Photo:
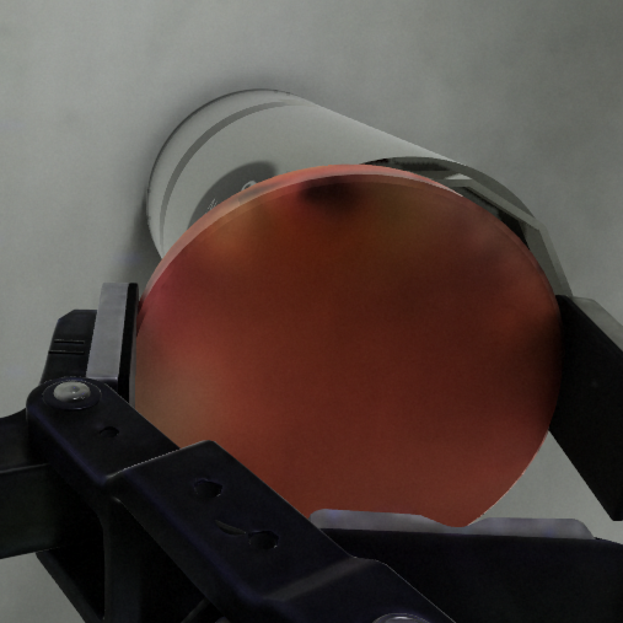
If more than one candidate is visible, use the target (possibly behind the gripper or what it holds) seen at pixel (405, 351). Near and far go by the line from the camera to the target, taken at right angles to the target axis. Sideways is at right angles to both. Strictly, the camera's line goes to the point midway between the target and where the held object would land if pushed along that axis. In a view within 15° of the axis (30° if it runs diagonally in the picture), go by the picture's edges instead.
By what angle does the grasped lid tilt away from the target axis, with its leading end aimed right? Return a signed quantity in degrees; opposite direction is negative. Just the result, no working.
6

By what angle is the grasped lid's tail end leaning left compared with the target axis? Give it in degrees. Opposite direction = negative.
6

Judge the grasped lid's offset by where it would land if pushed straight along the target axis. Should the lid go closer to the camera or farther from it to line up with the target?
Farther

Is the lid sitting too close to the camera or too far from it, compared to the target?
Too close

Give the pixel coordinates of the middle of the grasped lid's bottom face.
[332, 367]

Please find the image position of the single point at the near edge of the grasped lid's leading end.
[198, 218]

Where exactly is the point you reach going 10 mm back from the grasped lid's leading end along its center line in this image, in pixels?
[343, 392]

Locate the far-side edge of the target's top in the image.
[498, 460]

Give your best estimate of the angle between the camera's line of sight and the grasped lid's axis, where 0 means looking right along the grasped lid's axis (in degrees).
28 deg

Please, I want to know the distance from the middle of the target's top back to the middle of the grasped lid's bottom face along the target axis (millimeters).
6.9 mm

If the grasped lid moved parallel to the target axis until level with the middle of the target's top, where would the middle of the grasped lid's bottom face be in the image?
[321, 353]

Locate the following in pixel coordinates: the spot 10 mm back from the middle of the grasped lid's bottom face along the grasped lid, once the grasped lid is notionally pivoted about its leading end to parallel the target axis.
[349, 390]

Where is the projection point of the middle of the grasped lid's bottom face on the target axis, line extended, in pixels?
[419, 366]

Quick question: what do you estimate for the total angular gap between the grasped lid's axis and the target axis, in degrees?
7 deg
